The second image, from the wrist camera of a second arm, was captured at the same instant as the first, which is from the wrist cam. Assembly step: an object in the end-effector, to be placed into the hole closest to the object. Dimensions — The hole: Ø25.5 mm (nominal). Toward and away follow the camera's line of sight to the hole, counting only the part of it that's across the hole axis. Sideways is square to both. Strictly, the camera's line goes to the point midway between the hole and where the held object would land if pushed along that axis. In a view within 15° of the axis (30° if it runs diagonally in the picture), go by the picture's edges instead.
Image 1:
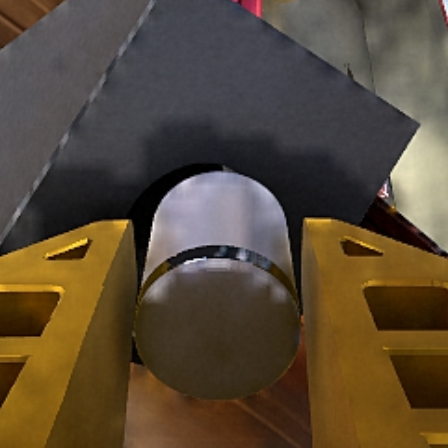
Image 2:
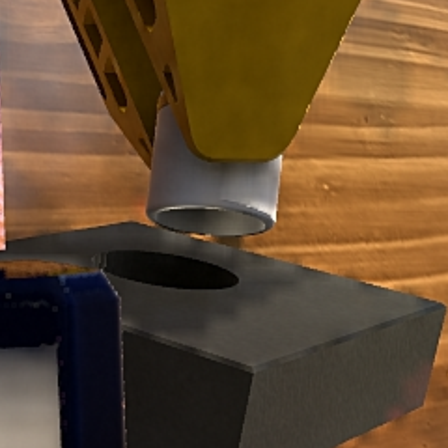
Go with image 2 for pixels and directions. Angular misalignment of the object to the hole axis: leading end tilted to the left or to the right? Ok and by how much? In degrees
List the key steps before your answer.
Leading end at (209, 222)
10 mm back along its center line: (215, 165)
If it were straight, that would be at (219, 164)
The difference has a component of 3.3 px to the left
At about 6.04 px/mm, that's 3.3 / 6.04 = 0.5 mm
Its rear end leans asin(0.5 / 10) = 3° that way, so its leading end points to the right
Final answer: 3° right
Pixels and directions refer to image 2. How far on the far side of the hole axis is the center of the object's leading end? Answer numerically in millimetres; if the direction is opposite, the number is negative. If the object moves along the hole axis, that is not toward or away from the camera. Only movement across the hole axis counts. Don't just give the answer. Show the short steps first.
Image 2: leading end at (209, 222), hole at (164, 269)
Image 1: leading end at (219, 228), hole at (189, 228)
Let g be the gap along the axis, d the offset away from image 2's camera, and s the offset to the right in image 2
s ≈ 6.0 mm
In image 2 it looks 9.0 mm out along the axis: 0.97 g + 0.23 d = 9.0
In image 1 it looks 4.0 mm across the axis (right is positive): -0.84 d + 0.54 s = 4.0
Solving: g = 9.5 mm, d = -0.9 mm
Final answer: -0.9
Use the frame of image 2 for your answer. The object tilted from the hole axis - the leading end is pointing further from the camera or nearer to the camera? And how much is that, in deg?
25° nearer
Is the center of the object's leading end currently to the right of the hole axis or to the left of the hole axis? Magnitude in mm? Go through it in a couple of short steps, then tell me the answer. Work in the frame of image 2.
Leading end at (209, 222), hole at (164, 269)
Gap along the axis ≈ 9.5 mm
Pushed straight in, it lands at (199, 275)
Its miss has a component of 35.6 px to the right
Scale that way ≈ 5.89 px/mm
Offset = 35.6 / 5.89 = 6.0 mm
Final answer: 6.0 mm right
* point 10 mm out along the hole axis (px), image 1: (212, 263)
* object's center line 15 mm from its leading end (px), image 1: (218, 296)
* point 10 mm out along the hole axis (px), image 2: (174, 213)
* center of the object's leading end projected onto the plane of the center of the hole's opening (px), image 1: (197, 197)
